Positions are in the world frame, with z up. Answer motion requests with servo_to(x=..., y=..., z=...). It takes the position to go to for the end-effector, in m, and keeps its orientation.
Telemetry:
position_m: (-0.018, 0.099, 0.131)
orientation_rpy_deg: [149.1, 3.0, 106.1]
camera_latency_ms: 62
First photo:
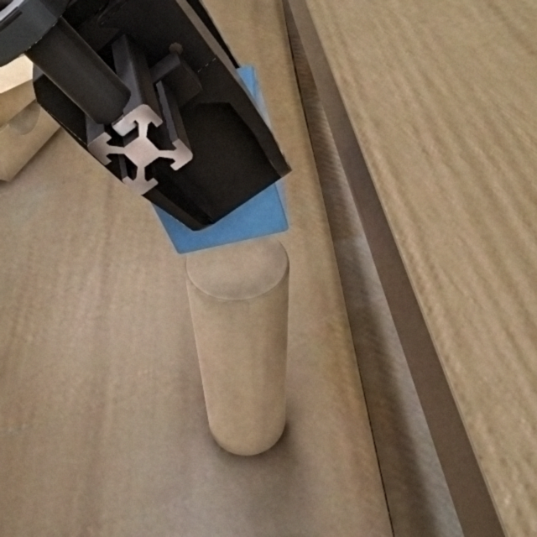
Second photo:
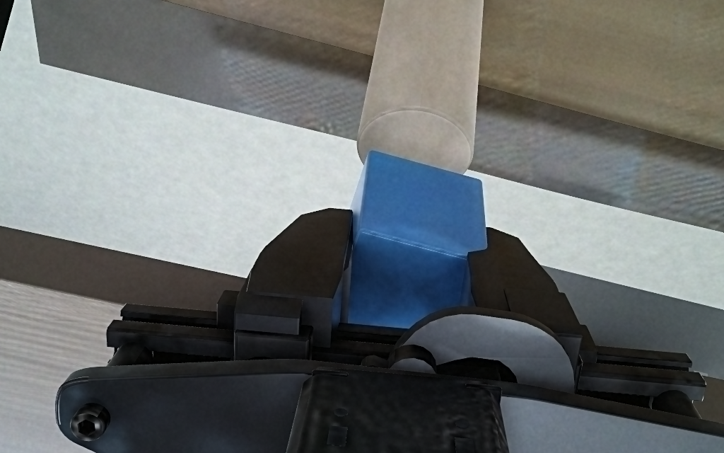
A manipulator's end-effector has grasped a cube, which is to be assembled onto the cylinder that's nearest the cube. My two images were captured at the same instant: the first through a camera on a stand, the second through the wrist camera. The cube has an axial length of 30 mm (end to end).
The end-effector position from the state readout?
(-0.018, 0.099, 0.131)

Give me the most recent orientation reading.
[149.1, 3.0, 106.1]

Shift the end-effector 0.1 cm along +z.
servo_to(x=-0.018, y=0.099, z=0.132)
